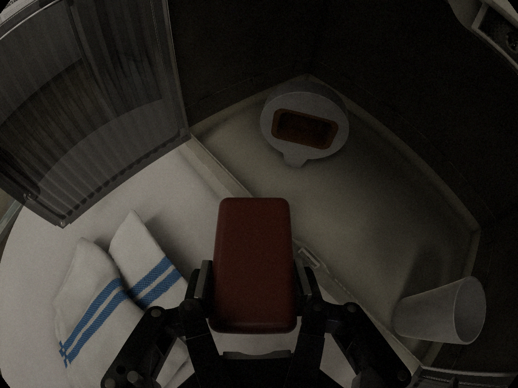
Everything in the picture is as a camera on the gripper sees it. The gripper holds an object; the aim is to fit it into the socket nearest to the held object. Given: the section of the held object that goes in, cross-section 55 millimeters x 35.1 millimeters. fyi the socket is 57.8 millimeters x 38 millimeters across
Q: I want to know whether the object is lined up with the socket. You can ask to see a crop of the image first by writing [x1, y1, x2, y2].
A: [140, 78, 450, 388]
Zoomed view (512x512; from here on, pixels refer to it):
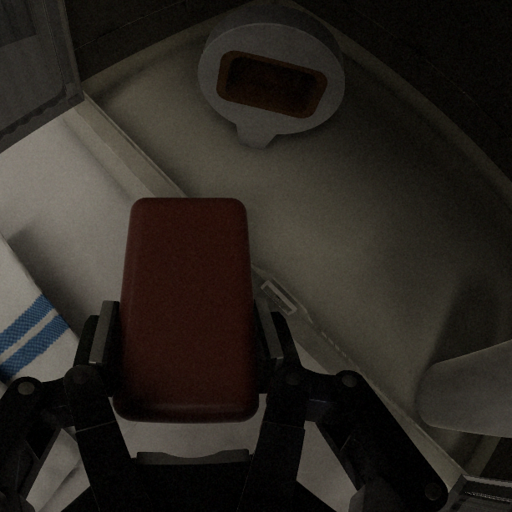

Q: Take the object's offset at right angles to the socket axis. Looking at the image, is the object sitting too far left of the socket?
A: Yes

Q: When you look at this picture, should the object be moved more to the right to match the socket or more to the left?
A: right

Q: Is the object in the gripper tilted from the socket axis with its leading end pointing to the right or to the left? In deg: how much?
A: 13° left

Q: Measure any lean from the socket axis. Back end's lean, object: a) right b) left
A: a

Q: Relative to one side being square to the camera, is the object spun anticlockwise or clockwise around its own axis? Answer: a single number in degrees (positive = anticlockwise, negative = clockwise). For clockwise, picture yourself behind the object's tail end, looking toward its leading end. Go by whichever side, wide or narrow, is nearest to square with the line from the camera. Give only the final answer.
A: 1

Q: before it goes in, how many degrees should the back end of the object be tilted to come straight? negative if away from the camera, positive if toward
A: -7°

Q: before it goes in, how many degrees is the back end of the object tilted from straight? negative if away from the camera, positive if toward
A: +7°

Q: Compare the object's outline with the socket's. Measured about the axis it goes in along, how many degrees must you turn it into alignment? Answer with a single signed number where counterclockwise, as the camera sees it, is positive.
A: -4 degrees

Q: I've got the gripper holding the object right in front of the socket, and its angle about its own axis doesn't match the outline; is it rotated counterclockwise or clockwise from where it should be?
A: It's rotated 4° counterclockwise from where it should be.

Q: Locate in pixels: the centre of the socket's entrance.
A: (270, 86)

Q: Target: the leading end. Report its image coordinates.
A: (188, 211)

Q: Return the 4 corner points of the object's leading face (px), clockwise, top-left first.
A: (137, 194), (239, 195), (234, 226), (144, 225)

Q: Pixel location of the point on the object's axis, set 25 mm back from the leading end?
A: (188, 256)

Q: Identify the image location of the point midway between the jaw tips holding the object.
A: (185, 307)

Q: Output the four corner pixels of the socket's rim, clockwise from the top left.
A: (231, 54), (321, 76), (303, 115), (223, 96)

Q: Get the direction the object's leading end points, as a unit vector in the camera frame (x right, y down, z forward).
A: [0.00, -0.80, 0.60]

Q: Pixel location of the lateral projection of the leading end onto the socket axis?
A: (248, 224)

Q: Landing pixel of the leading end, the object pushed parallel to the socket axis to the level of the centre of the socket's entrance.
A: (225, 77)
